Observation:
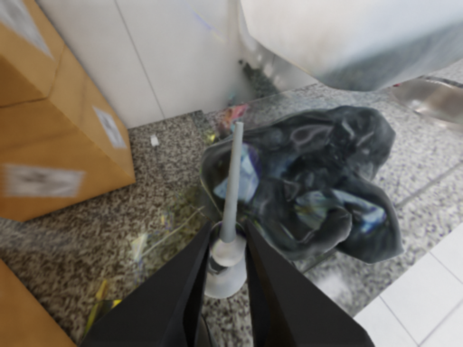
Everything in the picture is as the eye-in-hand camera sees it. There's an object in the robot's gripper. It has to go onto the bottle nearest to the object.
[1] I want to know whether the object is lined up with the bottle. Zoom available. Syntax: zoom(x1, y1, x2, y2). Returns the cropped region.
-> zoom(190, 190, 300, 300)
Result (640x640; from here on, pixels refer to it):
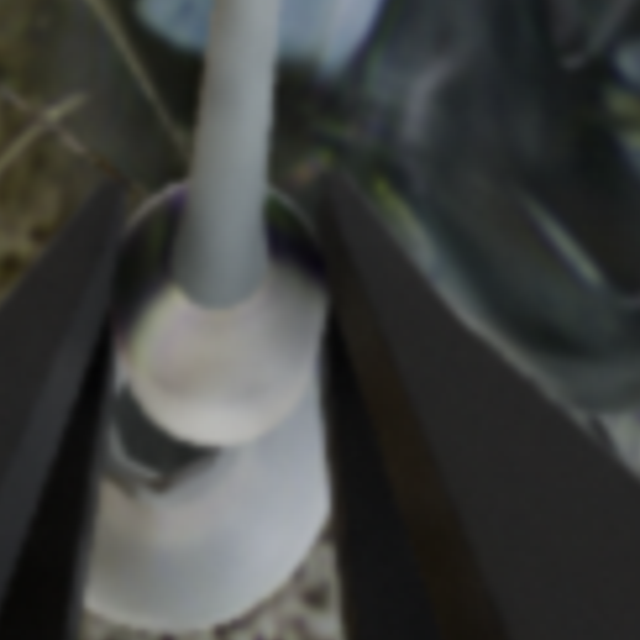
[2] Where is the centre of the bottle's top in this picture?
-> x=161, y=405
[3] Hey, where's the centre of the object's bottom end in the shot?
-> x=218, y=333
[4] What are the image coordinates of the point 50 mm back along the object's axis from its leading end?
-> x=220, y=135
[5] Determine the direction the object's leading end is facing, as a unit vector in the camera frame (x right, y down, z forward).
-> [-0.02, 0.70, 0.72]
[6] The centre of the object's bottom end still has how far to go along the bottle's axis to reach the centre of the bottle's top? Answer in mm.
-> Hard to tell from nearly end-on: roughly 2 to 17 mm. A side view would settle it.
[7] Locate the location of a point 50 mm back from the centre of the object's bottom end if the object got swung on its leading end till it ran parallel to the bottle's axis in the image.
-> x=213, y=253
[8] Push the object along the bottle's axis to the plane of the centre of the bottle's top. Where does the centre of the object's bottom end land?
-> x=219, y=345
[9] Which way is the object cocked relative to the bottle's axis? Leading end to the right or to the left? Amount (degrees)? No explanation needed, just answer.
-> 0°
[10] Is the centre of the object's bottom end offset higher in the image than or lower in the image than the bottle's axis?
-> Higher
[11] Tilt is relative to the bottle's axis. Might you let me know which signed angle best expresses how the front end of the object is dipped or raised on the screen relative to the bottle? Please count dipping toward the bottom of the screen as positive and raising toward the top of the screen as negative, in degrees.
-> +11°
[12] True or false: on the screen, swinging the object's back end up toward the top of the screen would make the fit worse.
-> True
